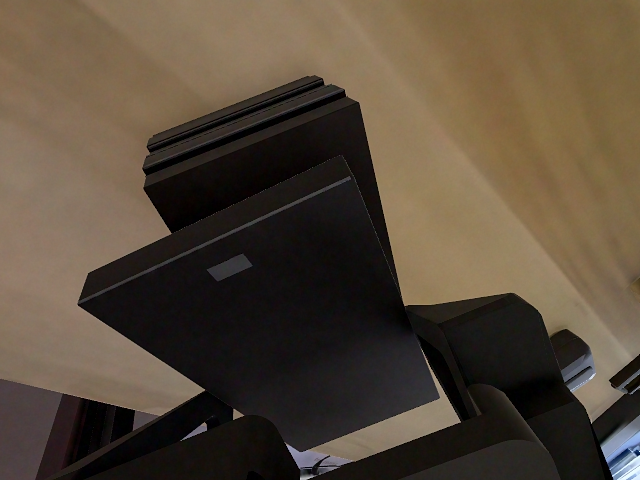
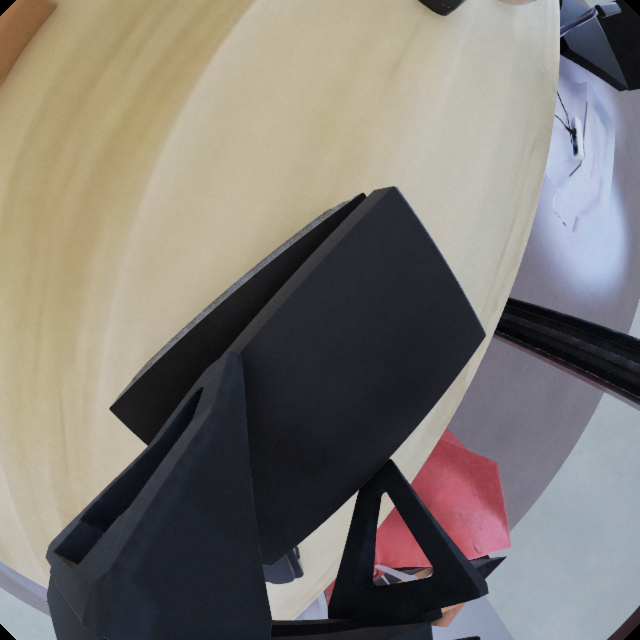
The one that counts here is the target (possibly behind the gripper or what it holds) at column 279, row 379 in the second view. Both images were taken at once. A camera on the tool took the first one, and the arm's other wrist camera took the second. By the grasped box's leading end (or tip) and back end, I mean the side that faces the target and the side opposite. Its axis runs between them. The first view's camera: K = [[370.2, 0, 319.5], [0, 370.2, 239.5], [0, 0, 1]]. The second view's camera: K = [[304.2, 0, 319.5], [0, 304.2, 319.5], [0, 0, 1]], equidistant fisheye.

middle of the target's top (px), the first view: (316, 295)
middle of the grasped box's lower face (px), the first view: (310, 340)
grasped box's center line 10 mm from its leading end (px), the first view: (315, 359)
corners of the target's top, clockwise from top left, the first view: (140, 187), (360, 100), (415, 356), (288, 418)
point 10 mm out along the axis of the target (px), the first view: (322, 307)
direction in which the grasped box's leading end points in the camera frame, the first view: [-0.21, -0.64, 0.73]
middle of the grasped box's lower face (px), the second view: (307, 414)
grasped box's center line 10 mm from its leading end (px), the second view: (316, 427)
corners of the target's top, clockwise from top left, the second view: (107, 409), (363, 190), (454, 336), (225, 506)
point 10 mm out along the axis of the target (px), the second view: (281, 388)
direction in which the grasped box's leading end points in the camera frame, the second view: [-0.38, -0.25, 0.89]
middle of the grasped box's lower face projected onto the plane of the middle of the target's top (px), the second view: (300, 390)
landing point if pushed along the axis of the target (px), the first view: (298, 308)
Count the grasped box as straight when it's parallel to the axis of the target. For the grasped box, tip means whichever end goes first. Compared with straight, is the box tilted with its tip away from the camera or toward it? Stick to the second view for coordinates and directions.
It's tilted with its tip toward the camera.
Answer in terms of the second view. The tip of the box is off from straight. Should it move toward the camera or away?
away
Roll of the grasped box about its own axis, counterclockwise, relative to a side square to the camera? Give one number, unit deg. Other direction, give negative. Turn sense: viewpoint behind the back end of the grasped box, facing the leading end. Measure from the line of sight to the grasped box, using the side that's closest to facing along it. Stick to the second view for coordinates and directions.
+17
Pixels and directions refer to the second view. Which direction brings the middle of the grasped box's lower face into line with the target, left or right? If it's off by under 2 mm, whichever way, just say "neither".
left
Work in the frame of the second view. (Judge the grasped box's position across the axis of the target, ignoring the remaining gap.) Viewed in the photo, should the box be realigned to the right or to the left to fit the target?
Left
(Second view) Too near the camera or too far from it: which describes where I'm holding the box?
Too far from it.
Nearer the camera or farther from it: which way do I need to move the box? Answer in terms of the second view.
Nearer the camera.
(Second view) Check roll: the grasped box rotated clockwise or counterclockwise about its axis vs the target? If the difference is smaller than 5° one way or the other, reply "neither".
counterclockwise
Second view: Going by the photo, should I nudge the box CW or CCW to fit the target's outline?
Nudge it 8° CW.
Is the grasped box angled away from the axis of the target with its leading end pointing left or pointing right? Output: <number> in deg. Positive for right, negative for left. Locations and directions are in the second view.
-11
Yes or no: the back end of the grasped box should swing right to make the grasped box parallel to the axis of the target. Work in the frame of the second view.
no
